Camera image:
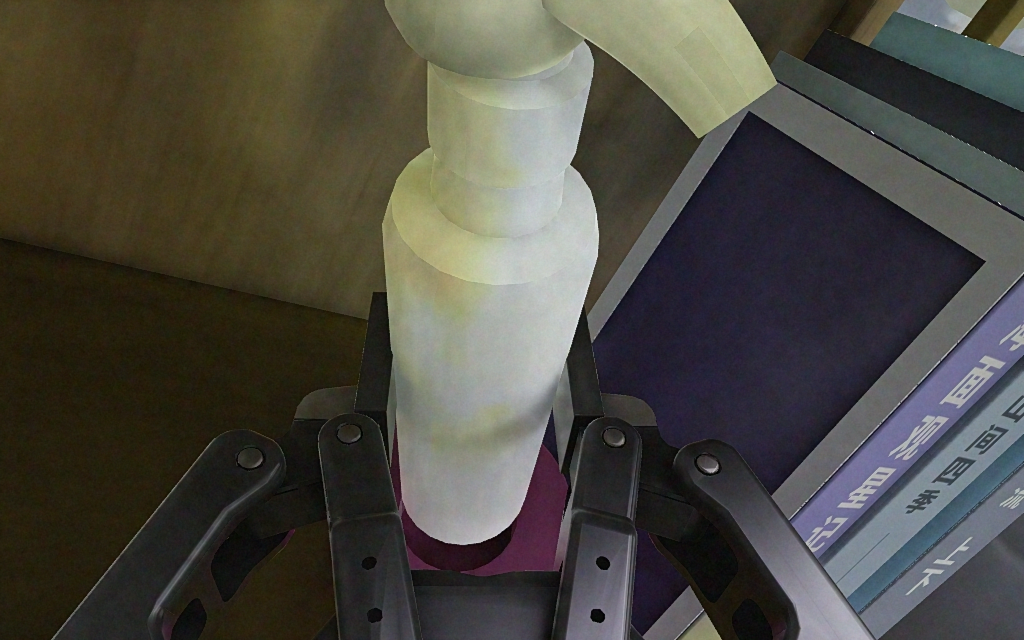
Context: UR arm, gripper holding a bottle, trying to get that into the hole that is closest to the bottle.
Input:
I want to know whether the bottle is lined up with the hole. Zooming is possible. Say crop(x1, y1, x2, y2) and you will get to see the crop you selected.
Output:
crop(160, 100, 700, 640)
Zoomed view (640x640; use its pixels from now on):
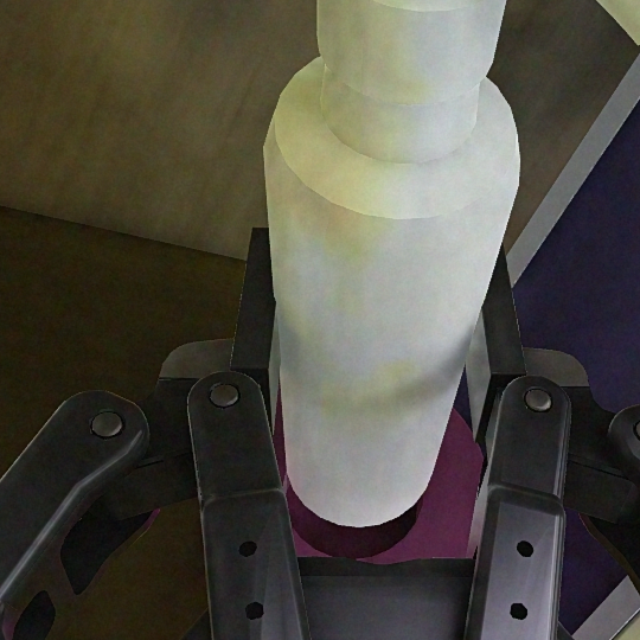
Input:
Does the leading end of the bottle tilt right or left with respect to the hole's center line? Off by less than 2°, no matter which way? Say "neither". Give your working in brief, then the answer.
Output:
Leading end at (360, 454)
50 mm back along its center line: (371, 370)
If it were straight, that would be at (374, 373)
The difference has a component of 3.8 px left
At about 4.32 px/mm, that's 3.8 / 4.32 = 0.9 mm
Its back end leans asin(0.9 / 50) = 1° that way, so its leading end points right
=> neither
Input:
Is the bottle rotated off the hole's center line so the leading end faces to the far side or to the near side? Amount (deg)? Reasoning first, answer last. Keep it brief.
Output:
Leading end at (360, 454)
50 mm back along its center line: (371, 370)
If it were straight, that would be at (374, 373)
The difference has a component of 2.4 px to the far side
At about 3.88 px/mm, that's 2.4 / 3.88 = 0.6 mm
Its back end leans asin(0.6 / 50) = 1° that way, so its leading end points to the near side
=> 1° to the near side
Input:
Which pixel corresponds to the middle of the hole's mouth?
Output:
(354, 487)
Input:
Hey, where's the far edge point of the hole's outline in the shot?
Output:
(365, 422)
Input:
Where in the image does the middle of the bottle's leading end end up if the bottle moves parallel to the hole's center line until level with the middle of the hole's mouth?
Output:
(355, 485)
